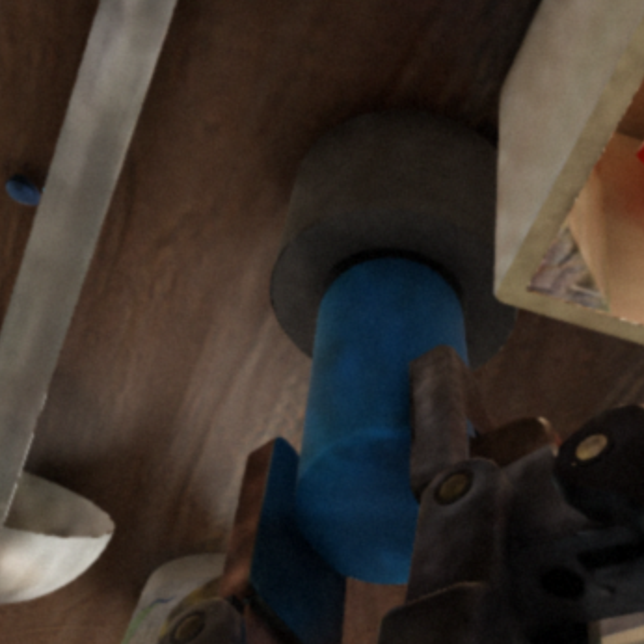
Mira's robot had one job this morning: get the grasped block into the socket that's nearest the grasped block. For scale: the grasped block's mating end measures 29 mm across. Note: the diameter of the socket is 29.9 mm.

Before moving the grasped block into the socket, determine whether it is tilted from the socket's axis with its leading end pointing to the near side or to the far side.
Far side

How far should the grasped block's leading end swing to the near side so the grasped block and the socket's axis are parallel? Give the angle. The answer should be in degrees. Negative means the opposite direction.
15

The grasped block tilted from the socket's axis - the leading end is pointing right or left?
Left

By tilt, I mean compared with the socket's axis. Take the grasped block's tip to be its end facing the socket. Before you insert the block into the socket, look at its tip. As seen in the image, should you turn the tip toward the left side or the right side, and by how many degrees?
The right side, 4 degrees
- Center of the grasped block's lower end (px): (390, 321)
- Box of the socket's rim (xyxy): [319, 247, 466, 356]
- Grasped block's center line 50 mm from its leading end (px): (389, 474)
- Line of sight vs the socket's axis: 43°
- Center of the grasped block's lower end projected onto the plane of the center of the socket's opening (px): (392, 305)
